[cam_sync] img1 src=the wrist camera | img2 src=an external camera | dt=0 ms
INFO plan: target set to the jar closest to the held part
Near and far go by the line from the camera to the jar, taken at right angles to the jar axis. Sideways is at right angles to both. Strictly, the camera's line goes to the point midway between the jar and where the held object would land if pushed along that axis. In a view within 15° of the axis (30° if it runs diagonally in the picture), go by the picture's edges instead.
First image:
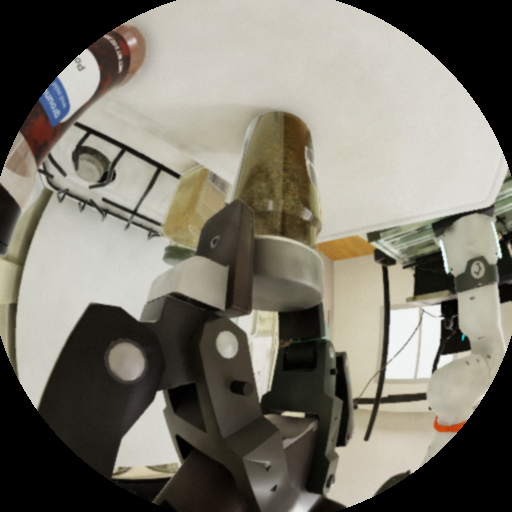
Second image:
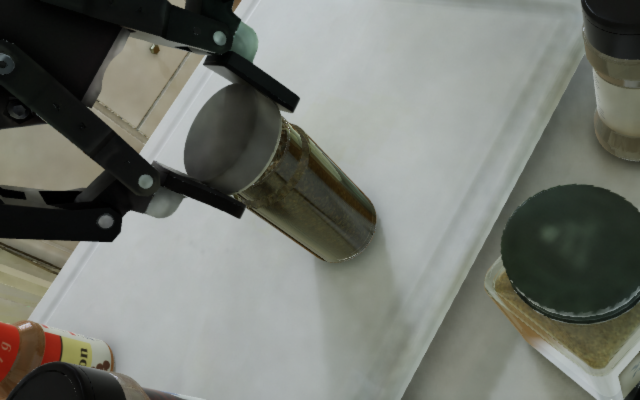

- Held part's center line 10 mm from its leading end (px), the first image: [265, 290]
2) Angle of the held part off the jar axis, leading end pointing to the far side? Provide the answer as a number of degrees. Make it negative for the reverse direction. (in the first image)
10.0
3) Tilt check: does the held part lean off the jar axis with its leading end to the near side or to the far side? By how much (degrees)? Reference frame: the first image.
Far side, 10.0°
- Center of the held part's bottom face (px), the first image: [267, 267]
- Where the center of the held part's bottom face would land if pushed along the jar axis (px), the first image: [269, 254]
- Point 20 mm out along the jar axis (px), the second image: [222, 124]
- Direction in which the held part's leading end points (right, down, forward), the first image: [0.11, -0.86, 0.49]
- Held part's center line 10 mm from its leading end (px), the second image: [224, 135]
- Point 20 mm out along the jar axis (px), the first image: [266, 302]
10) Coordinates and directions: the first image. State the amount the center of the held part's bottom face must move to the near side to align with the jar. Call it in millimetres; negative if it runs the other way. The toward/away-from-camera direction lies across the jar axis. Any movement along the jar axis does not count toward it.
-0.6
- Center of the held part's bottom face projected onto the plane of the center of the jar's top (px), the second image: [250, 152]
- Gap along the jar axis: 5.6 mm
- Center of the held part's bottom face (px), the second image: [242, 145]
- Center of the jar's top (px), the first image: [270, 255]
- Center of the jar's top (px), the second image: [251, 149]
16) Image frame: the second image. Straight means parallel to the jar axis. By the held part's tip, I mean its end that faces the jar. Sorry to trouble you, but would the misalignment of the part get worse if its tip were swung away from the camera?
No
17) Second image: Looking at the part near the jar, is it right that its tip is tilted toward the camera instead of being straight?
Yes
